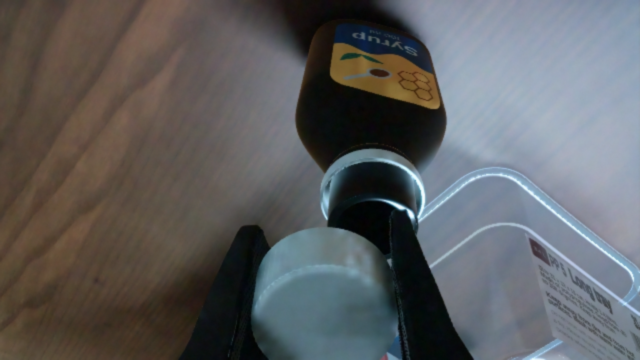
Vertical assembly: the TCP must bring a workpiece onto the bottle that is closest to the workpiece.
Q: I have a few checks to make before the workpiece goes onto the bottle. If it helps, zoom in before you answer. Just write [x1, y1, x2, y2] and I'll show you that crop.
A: [180, 40, 490, 350]
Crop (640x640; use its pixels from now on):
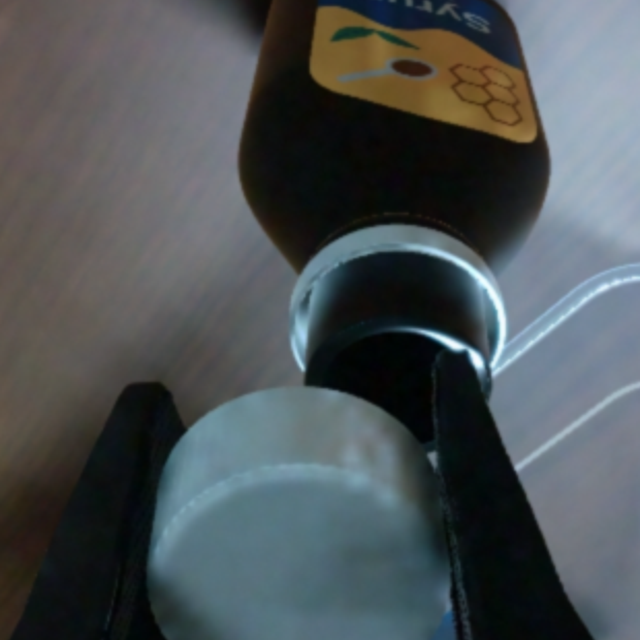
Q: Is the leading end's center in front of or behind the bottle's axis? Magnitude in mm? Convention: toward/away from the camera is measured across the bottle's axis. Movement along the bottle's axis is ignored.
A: 8 mm in front
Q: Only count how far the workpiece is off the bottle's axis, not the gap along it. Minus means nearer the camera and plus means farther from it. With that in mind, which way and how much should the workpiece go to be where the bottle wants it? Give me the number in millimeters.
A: +8 mm
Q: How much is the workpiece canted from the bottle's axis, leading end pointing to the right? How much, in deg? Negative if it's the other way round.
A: -3
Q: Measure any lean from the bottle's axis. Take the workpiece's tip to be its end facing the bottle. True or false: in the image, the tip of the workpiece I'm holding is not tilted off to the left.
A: False
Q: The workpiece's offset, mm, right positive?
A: -11 mm
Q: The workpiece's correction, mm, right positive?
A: 11 mm
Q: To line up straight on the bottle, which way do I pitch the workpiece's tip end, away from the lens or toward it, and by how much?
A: Toward the lens, 10°
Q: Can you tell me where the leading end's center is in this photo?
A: [298, 508]
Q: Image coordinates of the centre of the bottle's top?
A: [397, 391]
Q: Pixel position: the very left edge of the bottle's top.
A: [301, 388]
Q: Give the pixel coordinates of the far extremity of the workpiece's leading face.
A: [299, 619]
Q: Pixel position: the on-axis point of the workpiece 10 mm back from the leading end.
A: [298, 567]
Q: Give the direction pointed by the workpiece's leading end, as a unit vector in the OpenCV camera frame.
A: [0.01, -0.43, 0.90]
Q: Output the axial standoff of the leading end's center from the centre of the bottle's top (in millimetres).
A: 29
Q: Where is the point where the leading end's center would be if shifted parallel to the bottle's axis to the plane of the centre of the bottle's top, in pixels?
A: [310, 342]
